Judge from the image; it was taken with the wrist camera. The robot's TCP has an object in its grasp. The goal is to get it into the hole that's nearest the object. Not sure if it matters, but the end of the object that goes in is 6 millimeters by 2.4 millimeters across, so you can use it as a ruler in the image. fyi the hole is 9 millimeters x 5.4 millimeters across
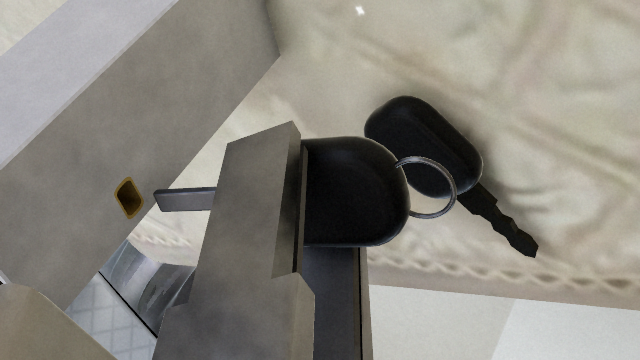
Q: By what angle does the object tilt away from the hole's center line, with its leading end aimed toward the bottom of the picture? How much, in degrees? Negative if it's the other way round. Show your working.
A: Leading end at [158, 200]
50 mm back along its center line: [336, 192]
If it were straight, that would be at [330, 255]
The difference has a component of 61.4 px toward the top of the picture
At about 4.6 px/mm, that's 61.4 / 4.6 = 13.3 mm
Its rear end leans asin(13.3 / 50) = 15° that way, so its leading end points toward the bottom of the picture
Answer: +15
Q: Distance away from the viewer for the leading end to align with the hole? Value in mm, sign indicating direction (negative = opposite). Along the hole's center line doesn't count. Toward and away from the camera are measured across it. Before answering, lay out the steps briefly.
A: Leading end at [158, 200], hole at [129, 198]
Gap along the axis ≈ 4.3 mm
Pushed straight in, it lands at [145, 196]
Its miss has a component of 14.8 px away from the viewer
Scale that way ≈ 2.7 px/mm
Offset = 14.8 / 2.7 = 5.5 mm
Answer: -5.5
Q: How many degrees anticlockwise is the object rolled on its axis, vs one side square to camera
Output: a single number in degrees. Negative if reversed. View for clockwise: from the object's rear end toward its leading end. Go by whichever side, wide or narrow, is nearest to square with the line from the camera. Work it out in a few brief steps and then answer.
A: Across its leading end, its midline runs from [153, 190] to [162, 210]
Square to the camera, that would run from [157, 188] to [158, 212]
So it's rolled about 32° anticlockwise
Answer: +32
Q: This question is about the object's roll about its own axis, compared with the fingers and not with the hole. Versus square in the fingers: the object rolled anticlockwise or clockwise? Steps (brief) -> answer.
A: Across its leading end, its midline runs from [153, 190] to [162, 210]
Square in the fingers, that would run from [151, 192] to [164, 208]
So it's rolled about 15° clockwise
Answer: Clockwise
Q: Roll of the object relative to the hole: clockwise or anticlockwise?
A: Clockwise
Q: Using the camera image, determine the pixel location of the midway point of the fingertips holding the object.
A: [300, 198]
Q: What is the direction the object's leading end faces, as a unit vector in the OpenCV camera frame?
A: [-0.88, 0.05, 0.47]
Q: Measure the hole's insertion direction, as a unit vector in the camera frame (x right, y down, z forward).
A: [-0.86, -0.23, 0.46]
